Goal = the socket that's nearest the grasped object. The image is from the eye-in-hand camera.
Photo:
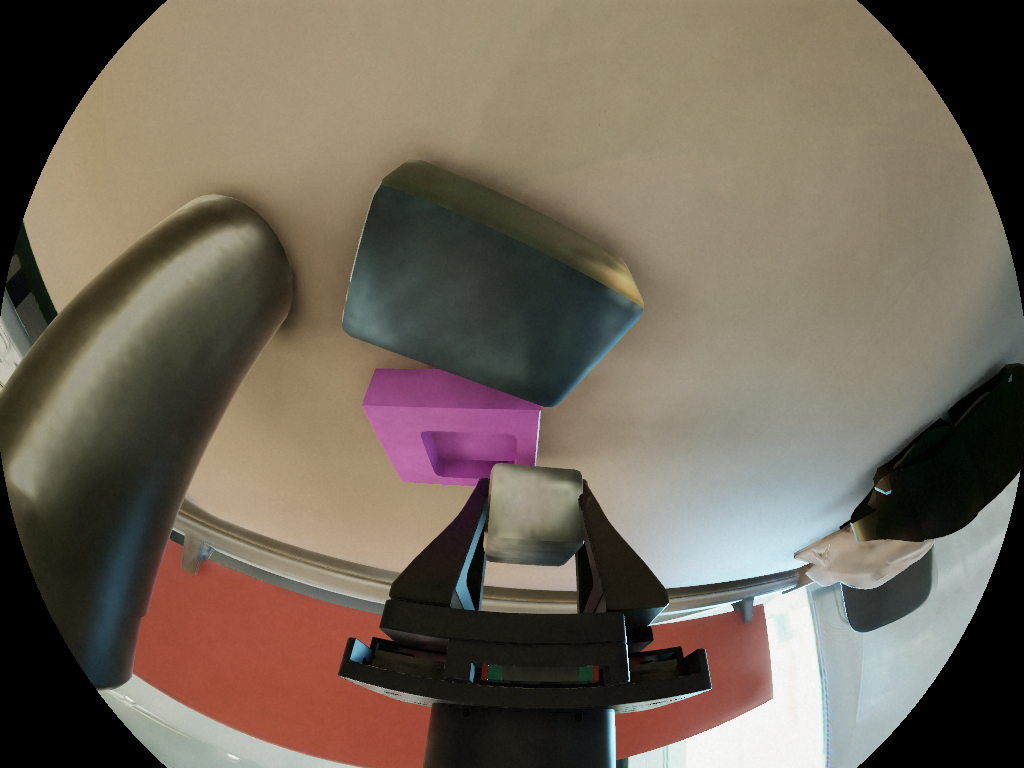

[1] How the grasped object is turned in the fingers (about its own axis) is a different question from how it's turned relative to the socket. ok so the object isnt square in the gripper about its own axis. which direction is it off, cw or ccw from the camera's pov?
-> cw
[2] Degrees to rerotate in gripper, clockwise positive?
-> -8.3°
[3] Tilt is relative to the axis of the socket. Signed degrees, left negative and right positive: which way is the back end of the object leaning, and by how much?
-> -1.6°
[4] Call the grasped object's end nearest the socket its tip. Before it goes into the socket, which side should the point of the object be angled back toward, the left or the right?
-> It should be angled back toward the left.
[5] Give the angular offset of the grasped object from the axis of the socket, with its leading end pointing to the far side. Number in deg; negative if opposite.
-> 0.8
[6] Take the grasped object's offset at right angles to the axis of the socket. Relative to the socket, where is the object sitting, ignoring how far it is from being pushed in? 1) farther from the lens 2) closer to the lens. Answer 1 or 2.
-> 2
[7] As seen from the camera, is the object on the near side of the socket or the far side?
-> near
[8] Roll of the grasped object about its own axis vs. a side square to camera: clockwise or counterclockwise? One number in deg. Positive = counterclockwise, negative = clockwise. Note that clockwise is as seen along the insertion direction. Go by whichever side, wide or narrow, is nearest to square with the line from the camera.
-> -7.8
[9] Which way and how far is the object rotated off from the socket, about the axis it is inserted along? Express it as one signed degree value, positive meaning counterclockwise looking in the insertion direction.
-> -6.4°
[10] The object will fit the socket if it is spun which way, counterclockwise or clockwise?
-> counterclockwise
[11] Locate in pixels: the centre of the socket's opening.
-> (471, 457)
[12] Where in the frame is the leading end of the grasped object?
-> (532, 484)
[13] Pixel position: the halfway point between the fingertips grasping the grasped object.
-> (533, 486)
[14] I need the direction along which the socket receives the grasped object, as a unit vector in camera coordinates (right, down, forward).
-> [0.03, -0.73, 0.68]
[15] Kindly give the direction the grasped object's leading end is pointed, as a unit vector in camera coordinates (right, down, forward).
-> [0.06, -0.72, 0.69]
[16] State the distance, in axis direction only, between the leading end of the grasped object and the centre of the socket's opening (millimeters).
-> 14
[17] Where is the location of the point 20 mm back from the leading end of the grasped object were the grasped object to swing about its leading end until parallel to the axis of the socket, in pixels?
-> (532, 523)
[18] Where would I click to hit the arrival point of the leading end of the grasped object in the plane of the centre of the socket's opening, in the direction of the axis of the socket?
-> (532, 459)
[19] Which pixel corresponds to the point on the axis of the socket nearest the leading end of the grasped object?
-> (468, 482)
